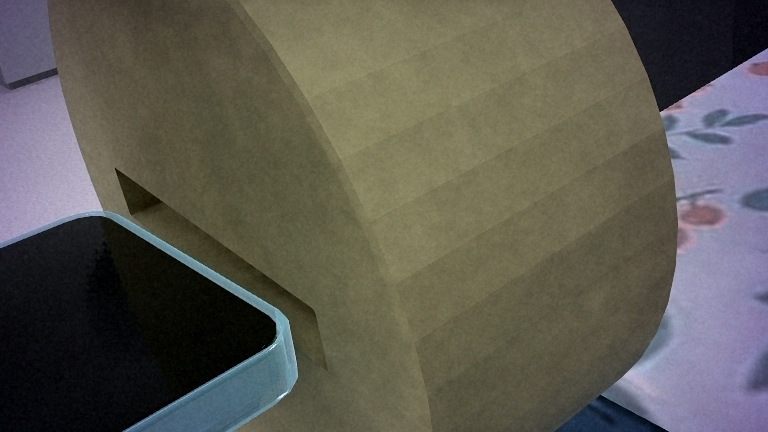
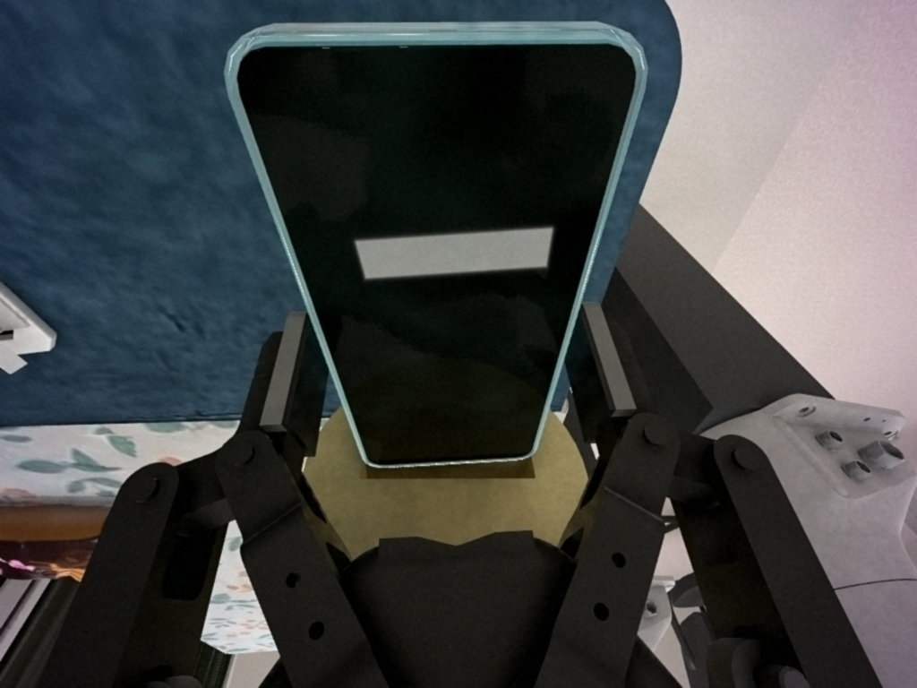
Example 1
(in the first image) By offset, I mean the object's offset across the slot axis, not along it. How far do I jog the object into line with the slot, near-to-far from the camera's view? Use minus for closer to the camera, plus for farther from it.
-2.8 mm

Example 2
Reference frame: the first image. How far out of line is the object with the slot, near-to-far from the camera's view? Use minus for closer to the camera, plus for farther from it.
+2.8 mm

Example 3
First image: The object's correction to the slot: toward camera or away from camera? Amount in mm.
Toward camera, 2.8 mm.

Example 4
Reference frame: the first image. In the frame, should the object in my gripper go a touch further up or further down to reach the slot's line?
up

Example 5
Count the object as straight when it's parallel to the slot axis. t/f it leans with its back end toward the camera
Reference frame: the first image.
true

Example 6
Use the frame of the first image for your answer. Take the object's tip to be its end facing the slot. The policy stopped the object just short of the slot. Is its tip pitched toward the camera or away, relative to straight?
Its tip is pitched away from the camera.
